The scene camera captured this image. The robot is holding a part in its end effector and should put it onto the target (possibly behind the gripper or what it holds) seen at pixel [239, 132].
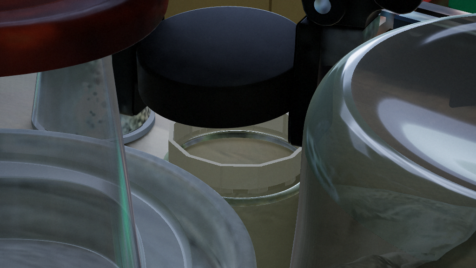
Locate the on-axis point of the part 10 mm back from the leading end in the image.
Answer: (223, 53)
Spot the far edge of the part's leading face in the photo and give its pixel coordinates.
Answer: (225, 41)
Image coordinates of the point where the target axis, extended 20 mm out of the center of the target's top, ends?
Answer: (240, 74)
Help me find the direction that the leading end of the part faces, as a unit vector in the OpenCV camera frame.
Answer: [0.02, 0.83, 0.56]
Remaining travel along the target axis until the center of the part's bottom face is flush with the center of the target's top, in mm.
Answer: 21.5 mm
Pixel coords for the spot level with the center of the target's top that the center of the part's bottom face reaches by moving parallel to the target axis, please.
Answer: (223, 147)
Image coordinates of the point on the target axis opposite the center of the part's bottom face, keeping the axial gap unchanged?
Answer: (240, 69)
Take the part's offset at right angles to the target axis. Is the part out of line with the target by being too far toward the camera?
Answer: Yes
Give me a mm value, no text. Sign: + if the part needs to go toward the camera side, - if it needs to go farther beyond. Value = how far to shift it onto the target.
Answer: -10.4
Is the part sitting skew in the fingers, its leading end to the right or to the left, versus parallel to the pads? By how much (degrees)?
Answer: Left, 0.3°
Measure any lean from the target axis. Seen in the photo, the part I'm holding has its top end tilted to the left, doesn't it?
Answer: Yes
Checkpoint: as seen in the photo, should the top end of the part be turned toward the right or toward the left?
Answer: right
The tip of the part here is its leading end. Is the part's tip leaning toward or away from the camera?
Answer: It's leaning away from the camera.
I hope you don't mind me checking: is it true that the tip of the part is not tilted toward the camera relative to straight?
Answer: Yes
